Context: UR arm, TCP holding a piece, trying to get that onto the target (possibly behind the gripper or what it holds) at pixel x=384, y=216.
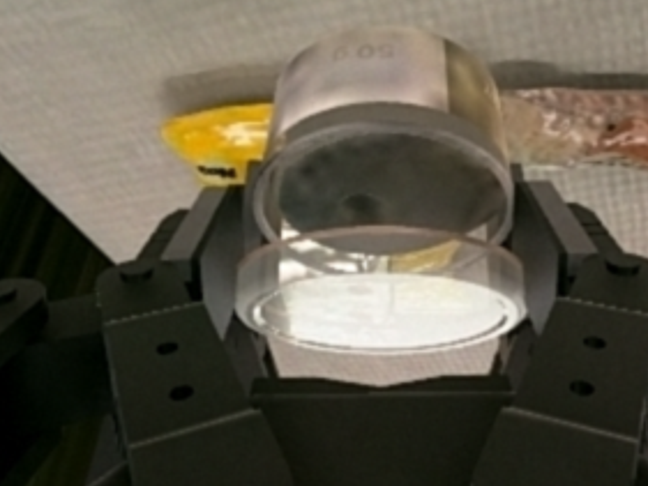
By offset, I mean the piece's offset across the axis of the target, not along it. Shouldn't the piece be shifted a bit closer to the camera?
Yes

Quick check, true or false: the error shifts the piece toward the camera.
False

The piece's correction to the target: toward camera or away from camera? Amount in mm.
Toward camera, 6.4 mm.

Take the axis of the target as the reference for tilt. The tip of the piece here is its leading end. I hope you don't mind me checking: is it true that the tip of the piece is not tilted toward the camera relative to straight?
No

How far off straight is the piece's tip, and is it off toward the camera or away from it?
12°, toward the camera
